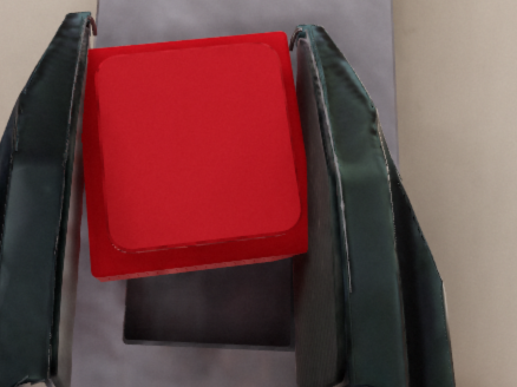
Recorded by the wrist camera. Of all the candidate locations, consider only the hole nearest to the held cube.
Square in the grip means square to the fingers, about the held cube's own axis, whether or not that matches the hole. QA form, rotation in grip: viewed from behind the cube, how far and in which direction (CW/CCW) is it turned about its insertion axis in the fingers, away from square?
9° CCW
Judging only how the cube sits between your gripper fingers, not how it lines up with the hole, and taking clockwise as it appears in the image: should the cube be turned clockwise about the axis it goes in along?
Yes
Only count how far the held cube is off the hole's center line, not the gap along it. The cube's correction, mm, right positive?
7.8 mm
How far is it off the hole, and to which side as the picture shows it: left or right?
7.8 mm to the left
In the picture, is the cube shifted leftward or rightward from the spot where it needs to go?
It's shifted leftward.
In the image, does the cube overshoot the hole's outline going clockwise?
No.
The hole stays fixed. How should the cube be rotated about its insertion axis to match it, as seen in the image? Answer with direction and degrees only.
clockwise 9 degrees
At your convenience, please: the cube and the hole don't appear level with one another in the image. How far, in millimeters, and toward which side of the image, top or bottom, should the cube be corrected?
Toward the bottom, 11.6 mm
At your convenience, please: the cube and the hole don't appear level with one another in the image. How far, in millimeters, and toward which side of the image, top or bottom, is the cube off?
Toward the top, 11.6 mm
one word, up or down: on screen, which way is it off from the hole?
up
